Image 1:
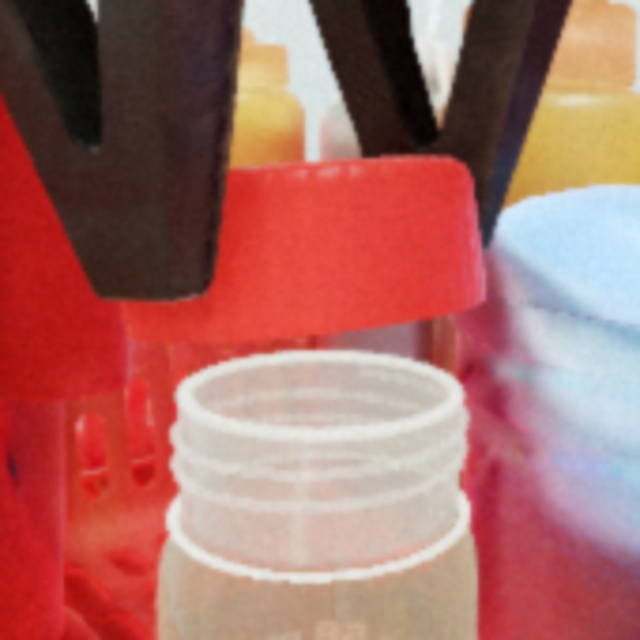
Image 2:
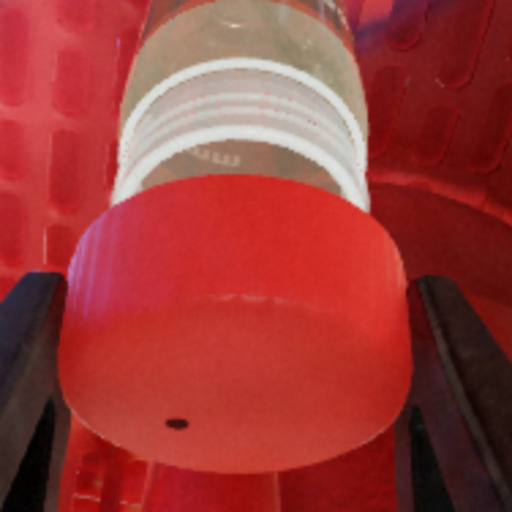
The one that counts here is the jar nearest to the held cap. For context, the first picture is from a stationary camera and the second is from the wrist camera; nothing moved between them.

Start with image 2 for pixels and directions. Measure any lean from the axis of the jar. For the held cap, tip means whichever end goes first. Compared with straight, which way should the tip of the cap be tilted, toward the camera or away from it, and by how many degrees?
Away from the camera, 9°
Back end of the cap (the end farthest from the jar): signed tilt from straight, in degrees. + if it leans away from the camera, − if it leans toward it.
9°
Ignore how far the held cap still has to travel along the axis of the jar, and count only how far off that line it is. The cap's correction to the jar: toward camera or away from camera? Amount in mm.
Toward camera, 2.3 mm.
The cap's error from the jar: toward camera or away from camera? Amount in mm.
Away from camera, 2.3 mm.
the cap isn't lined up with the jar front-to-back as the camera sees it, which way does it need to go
forward, toward the camera
